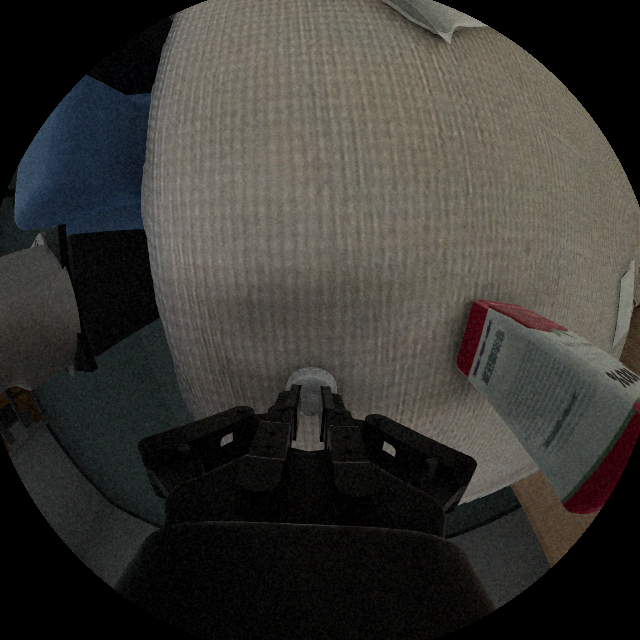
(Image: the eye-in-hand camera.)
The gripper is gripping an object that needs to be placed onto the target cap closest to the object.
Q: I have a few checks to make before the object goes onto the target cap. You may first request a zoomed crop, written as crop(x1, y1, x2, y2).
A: crop(270, 330, 370, 430)
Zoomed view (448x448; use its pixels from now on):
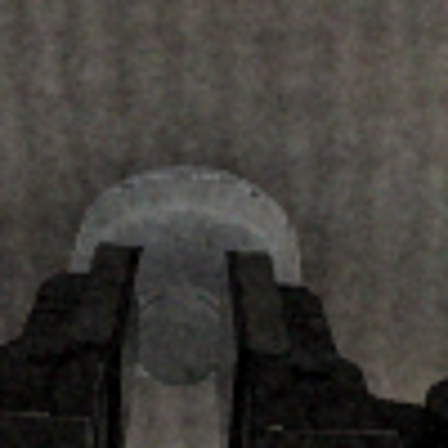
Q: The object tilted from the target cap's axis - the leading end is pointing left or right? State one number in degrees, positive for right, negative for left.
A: 0
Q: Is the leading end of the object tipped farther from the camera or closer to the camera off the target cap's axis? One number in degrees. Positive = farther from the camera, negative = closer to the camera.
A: +8
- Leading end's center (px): [180, 320]
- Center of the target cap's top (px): [183, 304]
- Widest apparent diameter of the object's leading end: 89 px
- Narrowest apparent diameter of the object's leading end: 73 px
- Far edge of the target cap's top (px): [176, 386]
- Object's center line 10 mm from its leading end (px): [178, 354]
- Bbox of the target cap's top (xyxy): [69, 211, 298, 387]
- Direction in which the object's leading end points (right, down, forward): [0.00, -0.19, 0.98]
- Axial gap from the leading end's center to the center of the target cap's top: 4 mm
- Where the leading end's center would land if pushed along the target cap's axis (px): [182, 303]
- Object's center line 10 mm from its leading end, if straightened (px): [177, 361]
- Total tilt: 9°
